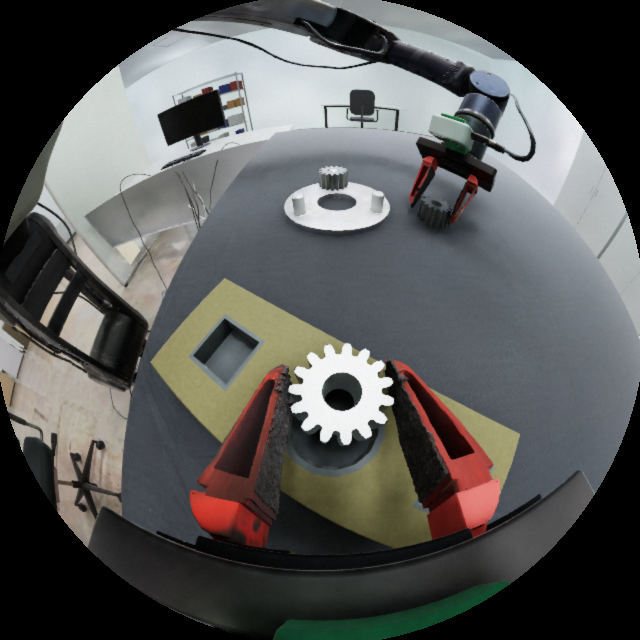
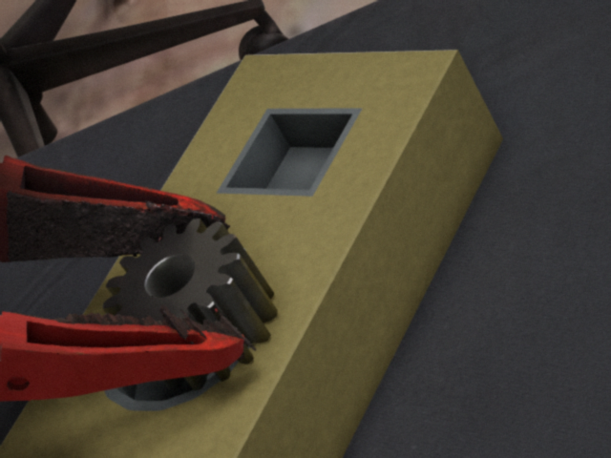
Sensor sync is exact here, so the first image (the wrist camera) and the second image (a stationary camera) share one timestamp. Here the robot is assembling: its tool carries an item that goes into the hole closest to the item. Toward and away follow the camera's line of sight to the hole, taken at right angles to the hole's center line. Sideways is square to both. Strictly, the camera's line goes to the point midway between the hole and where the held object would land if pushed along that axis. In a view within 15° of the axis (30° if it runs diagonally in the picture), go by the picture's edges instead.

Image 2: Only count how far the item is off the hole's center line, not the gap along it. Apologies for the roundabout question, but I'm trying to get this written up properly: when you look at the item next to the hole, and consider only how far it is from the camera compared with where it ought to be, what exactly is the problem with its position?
It's too close to the camera
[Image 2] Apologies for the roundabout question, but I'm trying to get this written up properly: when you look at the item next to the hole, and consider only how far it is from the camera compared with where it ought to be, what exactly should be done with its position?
Move it farther from the camera
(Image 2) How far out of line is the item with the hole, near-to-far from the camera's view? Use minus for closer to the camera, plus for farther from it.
-7.0 mm
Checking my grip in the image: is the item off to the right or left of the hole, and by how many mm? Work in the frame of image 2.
Right, 8.5 mm
